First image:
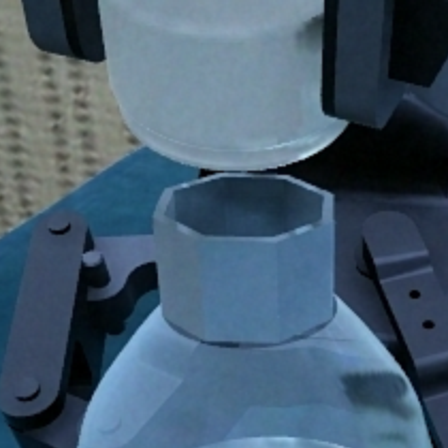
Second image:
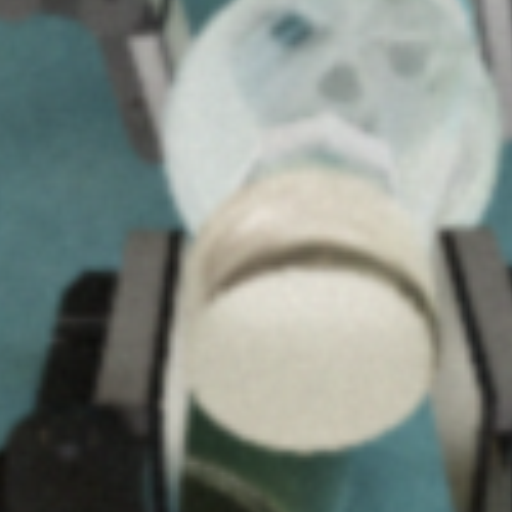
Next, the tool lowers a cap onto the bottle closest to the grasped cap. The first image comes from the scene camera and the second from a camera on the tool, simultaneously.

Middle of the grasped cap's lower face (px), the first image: x=239, y=98
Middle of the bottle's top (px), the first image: x=246, y=204
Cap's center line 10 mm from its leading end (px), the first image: x=233, y=29
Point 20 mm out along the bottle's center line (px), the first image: x=238, y=57
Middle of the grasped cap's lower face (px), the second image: x=306, y=266
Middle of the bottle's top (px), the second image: x=314, y=228
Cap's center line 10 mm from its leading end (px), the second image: x=309, y=317
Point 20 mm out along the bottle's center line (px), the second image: x=304, y=279
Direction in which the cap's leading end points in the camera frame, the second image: [0.03, -0.48, 0.88]
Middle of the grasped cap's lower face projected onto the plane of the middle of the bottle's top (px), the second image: x=314, y=229
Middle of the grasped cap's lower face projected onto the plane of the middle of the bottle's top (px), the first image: x=245, y=205
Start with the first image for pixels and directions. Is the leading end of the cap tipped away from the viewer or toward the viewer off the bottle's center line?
Away
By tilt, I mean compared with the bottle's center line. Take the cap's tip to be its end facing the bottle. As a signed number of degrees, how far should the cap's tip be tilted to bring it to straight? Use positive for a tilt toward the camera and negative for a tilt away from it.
+18°
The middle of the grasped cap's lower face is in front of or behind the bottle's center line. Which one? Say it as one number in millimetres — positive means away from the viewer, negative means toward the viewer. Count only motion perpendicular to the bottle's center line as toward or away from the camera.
-0.2
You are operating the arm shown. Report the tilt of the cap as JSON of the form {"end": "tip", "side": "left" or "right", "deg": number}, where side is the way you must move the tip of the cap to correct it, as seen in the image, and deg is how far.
{"end": "tip", "side": "left", "deg": 2}
